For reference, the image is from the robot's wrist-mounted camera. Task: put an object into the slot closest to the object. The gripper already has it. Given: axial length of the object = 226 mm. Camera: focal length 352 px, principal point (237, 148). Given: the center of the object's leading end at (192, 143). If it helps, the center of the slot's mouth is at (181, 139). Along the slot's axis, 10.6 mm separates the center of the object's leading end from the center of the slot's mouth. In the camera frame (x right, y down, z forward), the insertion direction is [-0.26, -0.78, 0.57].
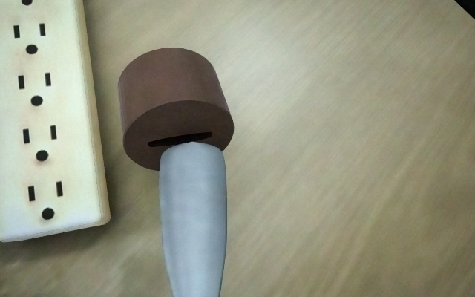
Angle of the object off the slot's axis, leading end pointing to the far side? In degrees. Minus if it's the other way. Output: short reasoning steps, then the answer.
If it were straight, the object would be seen about 52° from end-on
It's seen about 51° from end-on
Its rear end leans 52 - 51 = 1° to the near side, so its leading end points to the far side
So: +1
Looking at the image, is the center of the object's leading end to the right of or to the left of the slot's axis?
Right
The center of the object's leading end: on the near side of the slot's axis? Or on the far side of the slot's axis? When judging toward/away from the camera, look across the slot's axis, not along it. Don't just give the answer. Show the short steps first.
Leading end at (192, 143), slot at (181, 139)
Gap along the axis ≈ 10.6 mm
Pushed straight in, it lands at (187, 121)
Its miss has a component of 16.1 px to the near side
Scale that way ≈ 1.64 px/mm
Offset = 16.1 / 1.64 = 9.8 mm
So: Near side
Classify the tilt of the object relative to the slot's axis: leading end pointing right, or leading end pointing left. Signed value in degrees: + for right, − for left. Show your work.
Leading end at (192, 143)
30 mm back along its center line: (193, 217)
If it were straight, that would be at (210, 215)
The difference has a component of 17.2 px left
At about 3.2 px/mm, that's 17.2 / 3.2 = 5.4 mm
Its rear end leans asin(5.4 / 30) = 10° that way, so its leading end points right
So: +10
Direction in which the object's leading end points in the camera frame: [-0.09, -0.79, 0.61]
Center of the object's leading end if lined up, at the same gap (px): (185, 160)
